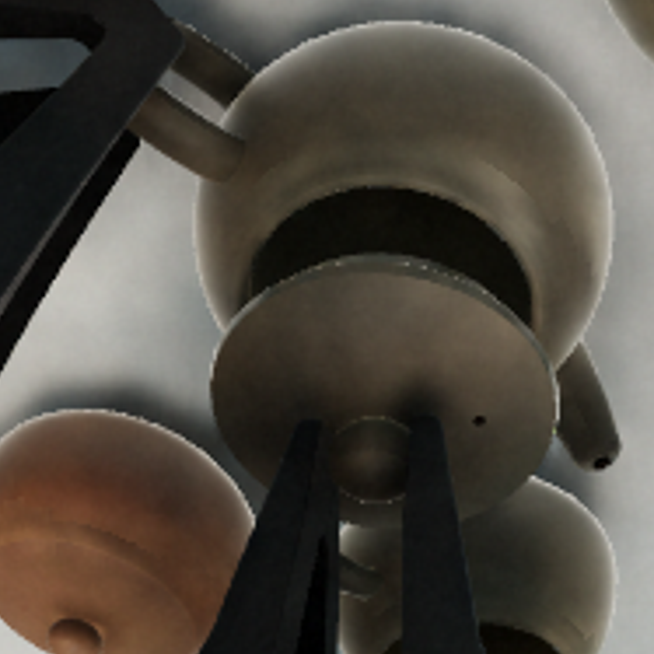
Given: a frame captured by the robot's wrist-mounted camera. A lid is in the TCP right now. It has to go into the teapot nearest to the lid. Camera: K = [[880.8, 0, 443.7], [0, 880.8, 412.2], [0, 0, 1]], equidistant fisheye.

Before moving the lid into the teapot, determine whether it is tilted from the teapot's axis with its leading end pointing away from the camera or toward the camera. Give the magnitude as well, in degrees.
toward, 1°

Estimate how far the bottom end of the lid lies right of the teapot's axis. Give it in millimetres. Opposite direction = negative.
1.0

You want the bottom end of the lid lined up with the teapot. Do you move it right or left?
left

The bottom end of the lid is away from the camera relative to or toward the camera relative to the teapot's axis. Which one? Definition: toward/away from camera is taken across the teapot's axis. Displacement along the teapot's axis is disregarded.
away

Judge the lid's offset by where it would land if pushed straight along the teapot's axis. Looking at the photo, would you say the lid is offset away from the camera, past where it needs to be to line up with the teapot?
Yes

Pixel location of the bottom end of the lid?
x=387, y=369

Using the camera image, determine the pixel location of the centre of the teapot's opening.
x=389, y=315

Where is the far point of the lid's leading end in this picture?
x=373, y=465

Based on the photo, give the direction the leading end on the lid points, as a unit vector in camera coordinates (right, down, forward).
[0.04, -0.68, 0.73]

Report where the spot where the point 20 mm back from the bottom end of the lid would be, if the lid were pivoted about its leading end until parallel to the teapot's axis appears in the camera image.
x=374, y=461

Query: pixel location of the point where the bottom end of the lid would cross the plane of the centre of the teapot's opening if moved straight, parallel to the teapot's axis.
x=392, y=335
